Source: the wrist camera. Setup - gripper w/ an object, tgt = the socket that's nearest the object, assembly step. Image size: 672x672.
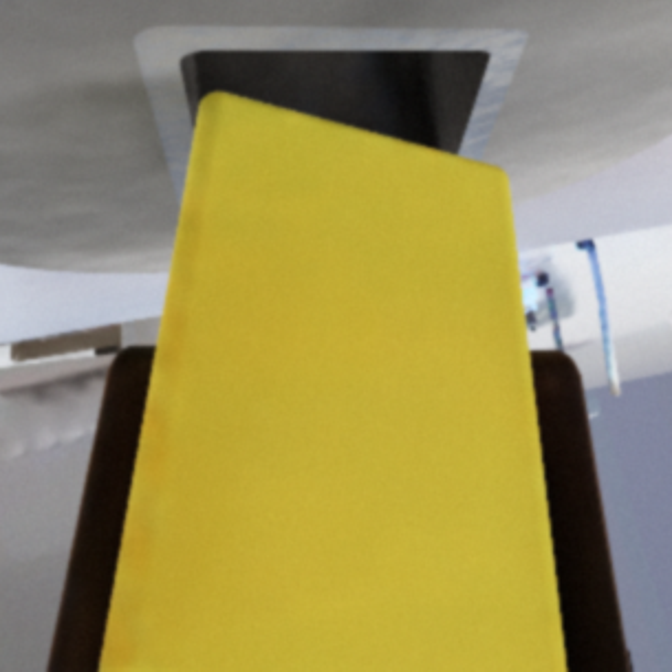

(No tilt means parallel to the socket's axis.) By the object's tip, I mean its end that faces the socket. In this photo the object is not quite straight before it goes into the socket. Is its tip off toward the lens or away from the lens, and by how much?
Away from the lens, 20°
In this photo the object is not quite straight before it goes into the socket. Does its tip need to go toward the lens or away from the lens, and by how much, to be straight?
Toward the lens, 20°
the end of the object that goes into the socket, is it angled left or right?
right
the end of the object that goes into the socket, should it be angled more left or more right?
left
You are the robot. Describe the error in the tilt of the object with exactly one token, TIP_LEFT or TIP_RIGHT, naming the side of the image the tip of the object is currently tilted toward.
TIP_RIGHT
